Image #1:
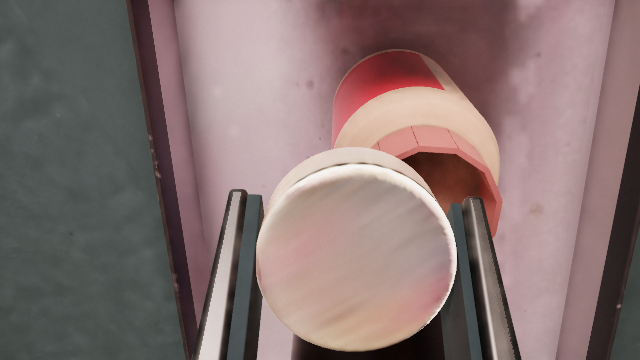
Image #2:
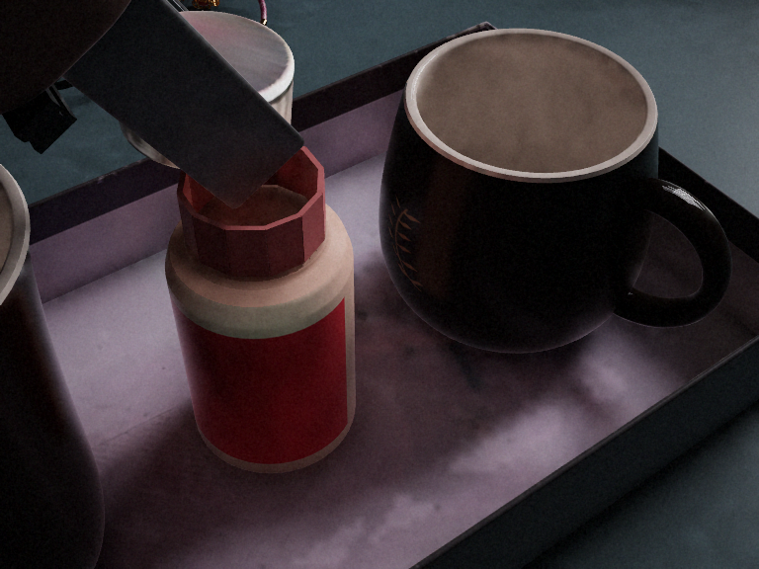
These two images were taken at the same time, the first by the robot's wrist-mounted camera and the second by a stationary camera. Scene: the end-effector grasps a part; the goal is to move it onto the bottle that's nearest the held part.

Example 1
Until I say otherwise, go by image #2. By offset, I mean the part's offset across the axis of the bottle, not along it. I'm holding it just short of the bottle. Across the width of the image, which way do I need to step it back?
To the right.
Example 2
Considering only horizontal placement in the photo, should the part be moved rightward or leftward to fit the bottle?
It should be moved rightward.
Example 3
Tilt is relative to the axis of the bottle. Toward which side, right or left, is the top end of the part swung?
right
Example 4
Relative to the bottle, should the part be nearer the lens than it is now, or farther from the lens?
Nearer
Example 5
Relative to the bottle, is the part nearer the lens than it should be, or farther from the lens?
Farther
